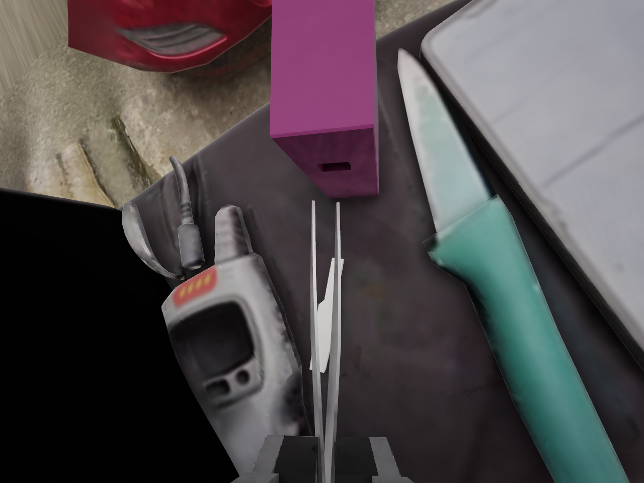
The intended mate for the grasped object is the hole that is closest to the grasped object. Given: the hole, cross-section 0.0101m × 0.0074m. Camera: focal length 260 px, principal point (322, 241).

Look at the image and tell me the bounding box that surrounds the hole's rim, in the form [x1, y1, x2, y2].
[316, 161, 352, 171]
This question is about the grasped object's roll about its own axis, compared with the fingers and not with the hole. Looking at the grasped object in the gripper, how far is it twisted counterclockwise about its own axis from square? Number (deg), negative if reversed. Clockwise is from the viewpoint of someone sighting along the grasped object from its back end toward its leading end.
-13.3
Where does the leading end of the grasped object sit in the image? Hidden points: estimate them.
(325, 201)
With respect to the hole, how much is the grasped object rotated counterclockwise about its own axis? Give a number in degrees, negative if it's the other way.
-24.6
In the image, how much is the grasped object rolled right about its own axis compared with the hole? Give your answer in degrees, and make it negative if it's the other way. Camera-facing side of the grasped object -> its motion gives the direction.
24.6
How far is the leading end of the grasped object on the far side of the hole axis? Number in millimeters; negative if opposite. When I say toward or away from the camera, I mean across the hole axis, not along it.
2
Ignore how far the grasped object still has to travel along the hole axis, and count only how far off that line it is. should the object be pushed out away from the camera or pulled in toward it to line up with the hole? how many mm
pulled in toward the camera, 2 mm
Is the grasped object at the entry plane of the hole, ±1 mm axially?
no
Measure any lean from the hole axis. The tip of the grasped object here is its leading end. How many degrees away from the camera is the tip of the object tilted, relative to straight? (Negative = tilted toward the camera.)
6.0°
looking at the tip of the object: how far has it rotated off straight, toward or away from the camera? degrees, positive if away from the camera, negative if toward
+6.0°
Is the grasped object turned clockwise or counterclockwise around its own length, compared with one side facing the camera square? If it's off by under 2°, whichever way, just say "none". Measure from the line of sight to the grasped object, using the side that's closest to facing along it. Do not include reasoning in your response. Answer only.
clockwise
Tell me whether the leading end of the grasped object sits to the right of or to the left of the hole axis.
left
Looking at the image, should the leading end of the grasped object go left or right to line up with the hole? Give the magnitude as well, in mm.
3 mm right
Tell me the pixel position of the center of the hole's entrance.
(334, 167)
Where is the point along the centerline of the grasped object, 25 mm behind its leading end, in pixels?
(325, 281)
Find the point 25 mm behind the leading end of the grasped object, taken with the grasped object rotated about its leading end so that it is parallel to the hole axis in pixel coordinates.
(325, 280)
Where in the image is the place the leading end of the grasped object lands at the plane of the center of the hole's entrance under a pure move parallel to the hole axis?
(325, 169)
